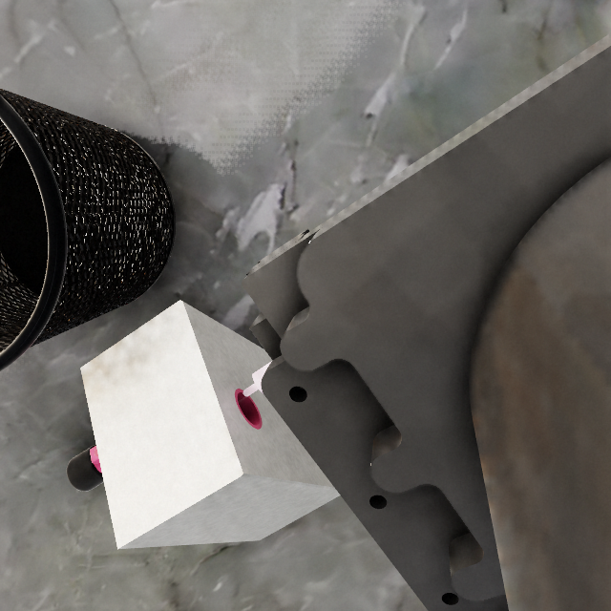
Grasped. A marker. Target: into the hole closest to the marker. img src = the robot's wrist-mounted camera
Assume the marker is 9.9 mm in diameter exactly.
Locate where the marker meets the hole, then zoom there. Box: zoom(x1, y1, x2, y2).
zoom(170, 350, 270, 450)
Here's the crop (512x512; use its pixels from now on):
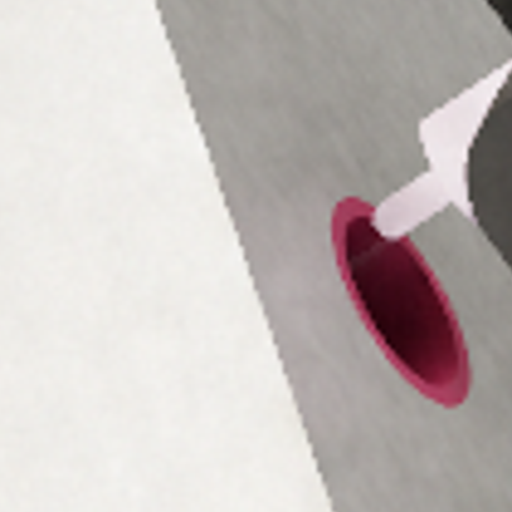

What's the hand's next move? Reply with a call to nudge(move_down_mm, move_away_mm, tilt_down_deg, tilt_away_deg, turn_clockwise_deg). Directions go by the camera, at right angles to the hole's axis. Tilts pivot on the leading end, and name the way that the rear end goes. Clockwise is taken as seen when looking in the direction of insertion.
nudge(4.5, 0.6, 1, -3, 0)
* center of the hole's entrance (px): (402, 300)
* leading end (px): (377, 228)
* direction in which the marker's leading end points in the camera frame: [-0.82, 0.55, 0.13]
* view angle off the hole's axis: 68.8°
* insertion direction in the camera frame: [-0.83, 0.53, 0.18]
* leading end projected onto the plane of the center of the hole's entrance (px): (361, 238)
